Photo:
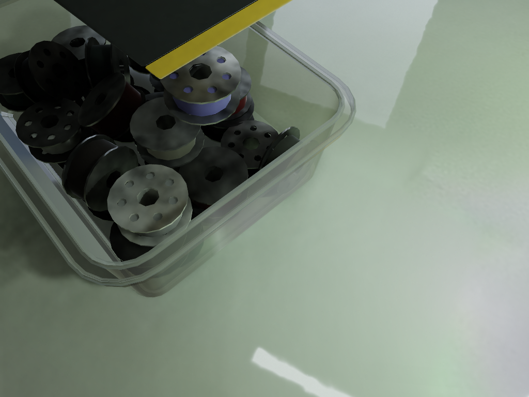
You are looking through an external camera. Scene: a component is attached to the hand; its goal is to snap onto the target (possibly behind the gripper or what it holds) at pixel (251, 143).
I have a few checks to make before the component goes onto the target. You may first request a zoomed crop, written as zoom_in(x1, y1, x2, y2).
zoom_in(50, 20, 310, 280)
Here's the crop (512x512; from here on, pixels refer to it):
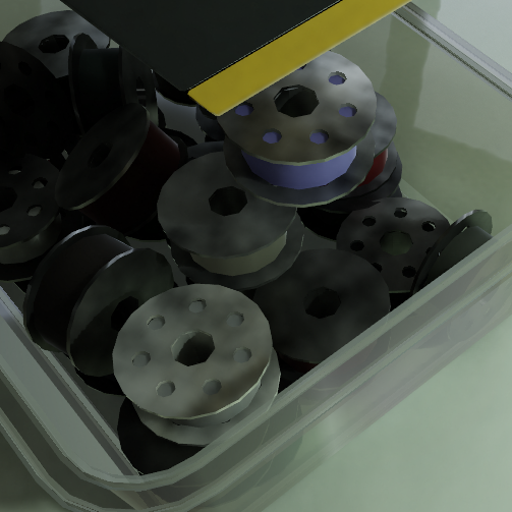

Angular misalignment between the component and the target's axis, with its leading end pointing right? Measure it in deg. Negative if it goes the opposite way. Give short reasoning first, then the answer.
Leading end at (300, 148)
10 mm back along its center line: (295, 93)
If it were straight, that would be at (291, 91)
The difference has a component of 4.0 px right
At about 7.82 px/mm, that's 4.0 / 7.82 = 0.5 mm
Its back end leans asin(0.5 / 10) = 3° that way, so its leading end points left
Answer: -3

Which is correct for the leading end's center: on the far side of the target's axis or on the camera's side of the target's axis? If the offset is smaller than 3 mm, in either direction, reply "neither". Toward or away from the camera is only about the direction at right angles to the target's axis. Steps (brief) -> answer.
Leading end at (300, 148), target at (396, 242)
Gap along the axis ≈ 28.4 mm
Pushed straight on, it lands at (318, 271)
Its miss has a component of 23.9 px towards the camera
Scale that way ≈ 4.6 px/mm
Offset = 23.9 / 4.6 = 5.2 mm
Answer: camera's side

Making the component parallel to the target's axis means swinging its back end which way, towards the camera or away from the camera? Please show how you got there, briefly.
Leading end at (300, 148)
10 mm back along its center line: (295, 93)
If it were straight, that would be at (291, 91)
The difference has a component of 2.7 px towards the camera
At about 5.31 px/mm, that's 2.7 / 5.31 = 0.5 mm
Its back end leans asin(0.5 / 10) = 3° that way, so its leading end points away from the camera
Answer: away
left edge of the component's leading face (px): (223, 149)
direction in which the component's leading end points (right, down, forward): [-0.08, 0.48, 0.87]
